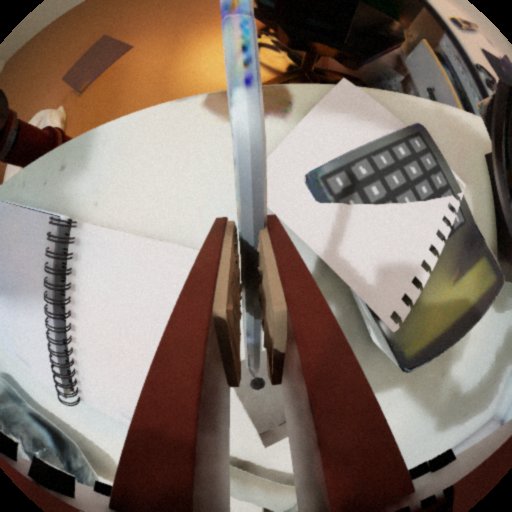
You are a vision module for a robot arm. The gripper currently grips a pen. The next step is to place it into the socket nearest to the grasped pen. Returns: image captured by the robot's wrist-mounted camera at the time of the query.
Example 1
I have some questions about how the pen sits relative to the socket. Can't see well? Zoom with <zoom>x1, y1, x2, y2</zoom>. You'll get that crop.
<zoom>200, 320, 300, 420</zoom>
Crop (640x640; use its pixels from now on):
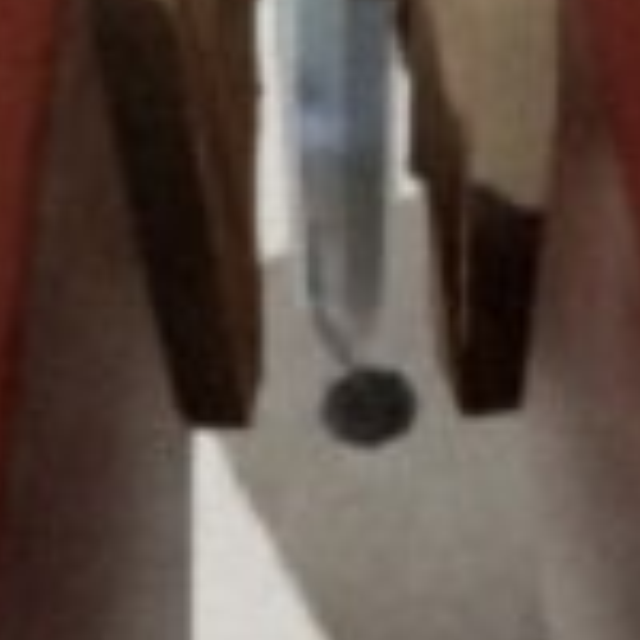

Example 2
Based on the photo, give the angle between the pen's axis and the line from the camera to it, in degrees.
26°

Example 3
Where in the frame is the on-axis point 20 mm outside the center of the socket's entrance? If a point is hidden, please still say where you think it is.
[335, 280]

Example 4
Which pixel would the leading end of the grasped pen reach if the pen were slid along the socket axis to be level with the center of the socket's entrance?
[369, 431]

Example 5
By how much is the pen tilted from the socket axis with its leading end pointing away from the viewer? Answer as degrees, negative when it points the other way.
10

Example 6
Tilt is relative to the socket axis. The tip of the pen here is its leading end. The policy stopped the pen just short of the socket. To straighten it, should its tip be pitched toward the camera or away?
Its tip should be pitched toward the camera.

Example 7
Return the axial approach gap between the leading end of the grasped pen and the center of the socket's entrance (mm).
11.4 mm

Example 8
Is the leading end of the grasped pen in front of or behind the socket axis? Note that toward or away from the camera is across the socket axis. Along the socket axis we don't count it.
In front

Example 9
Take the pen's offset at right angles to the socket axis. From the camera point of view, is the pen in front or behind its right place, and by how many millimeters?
In front, 2.7 mm

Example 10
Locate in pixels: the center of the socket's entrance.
[369, 406]

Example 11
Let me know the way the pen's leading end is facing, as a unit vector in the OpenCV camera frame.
[0.03, 0.83, 0.56]

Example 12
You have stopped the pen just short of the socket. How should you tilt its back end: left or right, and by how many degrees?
Left, 5°

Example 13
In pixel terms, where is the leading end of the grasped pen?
[350, 364]
